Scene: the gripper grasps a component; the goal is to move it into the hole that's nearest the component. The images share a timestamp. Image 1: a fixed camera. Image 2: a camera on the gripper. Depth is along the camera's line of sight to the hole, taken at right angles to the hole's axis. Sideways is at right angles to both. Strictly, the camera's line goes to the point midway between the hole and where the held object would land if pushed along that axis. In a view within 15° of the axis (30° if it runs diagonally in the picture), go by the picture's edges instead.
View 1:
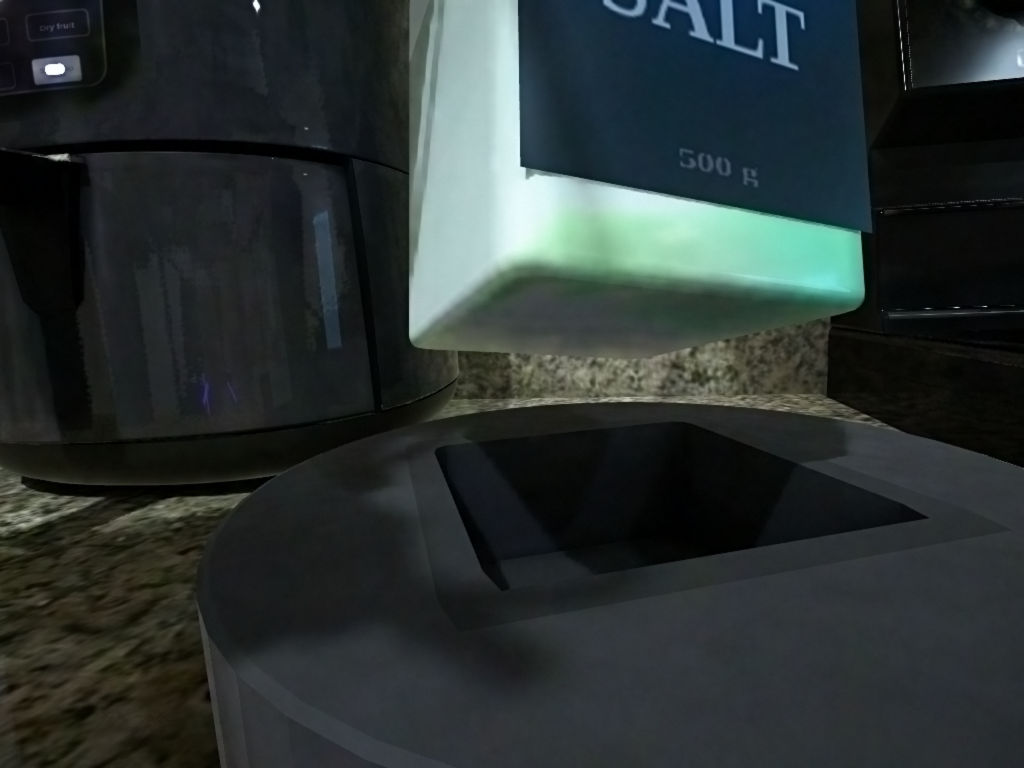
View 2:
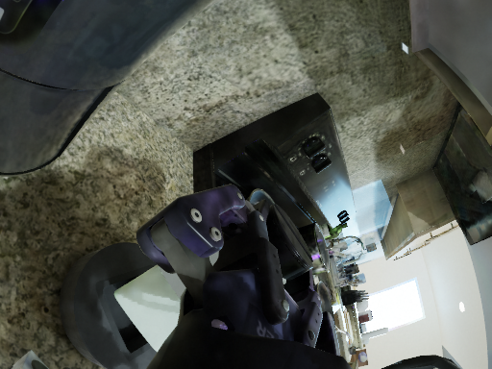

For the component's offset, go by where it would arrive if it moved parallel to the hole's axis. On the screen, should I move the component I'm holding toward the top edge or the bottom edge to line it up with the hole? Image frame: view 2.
bottom
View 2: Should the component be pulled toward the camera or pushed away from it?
pushed
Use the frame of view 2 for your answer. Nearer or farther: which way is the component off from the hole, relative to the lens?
Nearer
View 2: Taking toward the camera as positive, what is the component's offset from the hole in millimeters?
4.4 mm
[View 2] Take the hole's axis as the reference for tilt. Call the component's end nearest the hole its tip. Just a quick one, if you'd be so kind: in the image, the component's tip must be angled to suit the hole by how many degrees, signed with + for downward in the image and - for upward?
-14.6°
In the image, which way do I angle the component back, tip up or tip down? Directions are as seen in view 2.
Tip up
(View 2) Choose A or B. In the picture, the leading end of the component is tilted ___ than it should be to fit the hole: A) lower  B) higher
A
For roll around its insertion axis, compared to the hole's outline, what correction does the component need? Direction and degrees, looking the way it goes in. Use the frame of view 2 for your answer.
Clockwise 8.2°
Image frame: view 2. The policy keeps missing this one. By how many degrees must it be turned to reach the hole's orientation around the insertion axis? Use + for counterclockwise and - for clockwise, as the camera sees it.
-8.2°
